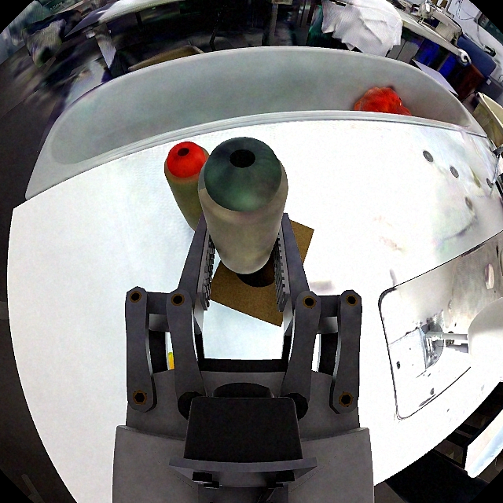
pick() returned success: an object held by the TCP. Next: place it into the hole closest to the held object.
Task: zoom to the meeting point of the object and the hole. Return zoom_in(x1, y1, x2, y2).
zoom_in(120, 140, 310, 330)
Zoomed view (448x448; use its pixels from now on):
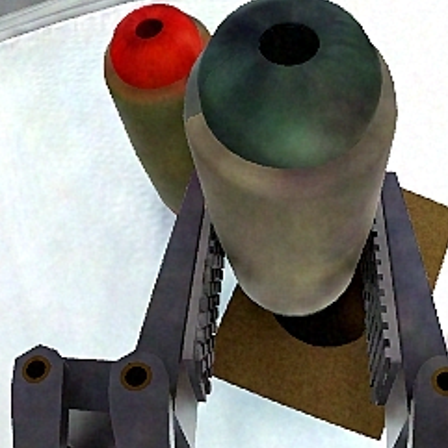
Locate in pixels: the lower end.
[294, 260]
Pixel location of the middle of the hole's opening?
[327, 286]
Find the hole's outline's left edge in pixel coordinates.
[266, 286]
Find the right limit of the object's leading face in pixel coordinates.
[351, 260]
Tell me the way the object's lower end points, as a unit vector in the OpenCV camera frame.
[-0.02, 0.24, 0.97]
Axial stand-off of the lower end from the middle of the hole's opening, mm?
Can't tell exactly when looking along the axis: about 0 to 14 mm. A side view would settle it.
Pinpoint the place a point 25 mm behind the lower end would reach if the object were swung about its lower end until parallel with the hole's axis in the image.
[296, 238]
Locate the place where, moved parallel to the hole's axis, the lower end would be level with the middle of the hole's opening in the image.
[294, 265]
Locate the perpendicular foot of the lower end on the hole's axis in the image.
[329, 282]
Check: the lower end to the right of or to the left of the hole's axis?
Left
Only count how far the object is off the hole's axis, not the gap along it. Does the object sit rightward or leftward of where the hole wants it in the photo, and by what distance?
Leftward, 11.3 mm
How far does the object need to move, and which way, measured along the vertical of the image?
7.4 mm toward the bottom
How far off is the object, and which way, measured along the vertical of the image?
7.4 mm toward the top
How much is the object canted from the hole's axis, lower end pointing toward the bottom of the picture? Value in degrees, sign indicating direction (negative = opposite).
0
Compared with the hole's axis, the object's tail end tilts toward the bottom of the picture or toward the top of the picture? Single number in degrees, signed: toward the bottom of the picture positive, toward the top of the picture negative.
0
